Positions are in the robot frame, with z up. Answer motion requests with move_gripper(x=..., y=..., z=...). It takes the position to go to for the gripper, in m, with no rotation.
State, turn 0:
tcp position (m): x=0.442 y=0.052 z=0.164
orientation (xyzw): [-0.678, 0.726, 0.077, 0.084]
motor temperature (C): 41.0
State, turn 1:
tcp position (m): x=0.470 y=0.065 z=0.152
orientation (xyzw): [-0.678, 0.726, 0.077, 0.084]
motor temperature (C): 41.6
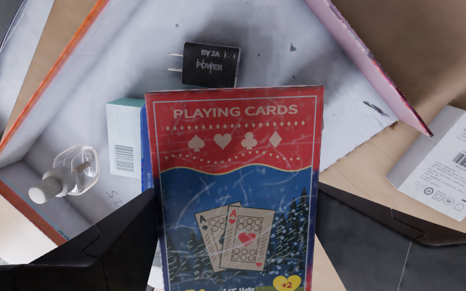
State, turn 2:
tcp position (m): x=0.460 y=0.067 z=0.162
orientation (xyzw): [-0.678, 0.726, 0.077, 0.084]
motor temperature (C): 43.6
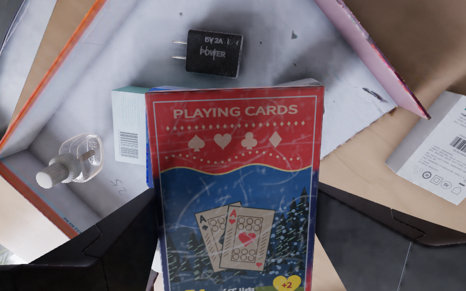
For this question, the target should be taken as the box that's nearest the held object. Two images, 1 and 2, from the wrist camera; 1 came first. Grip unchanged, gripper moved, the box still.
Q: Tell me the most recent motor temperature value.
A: 43.6 C
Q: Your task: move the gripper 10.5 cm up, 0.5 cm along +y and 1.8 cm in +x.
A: move_gripper(x=0.478, y=0.072, z=0.267)
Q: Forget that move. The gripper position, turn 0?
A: x=0.442 y=0.052 z=0.164
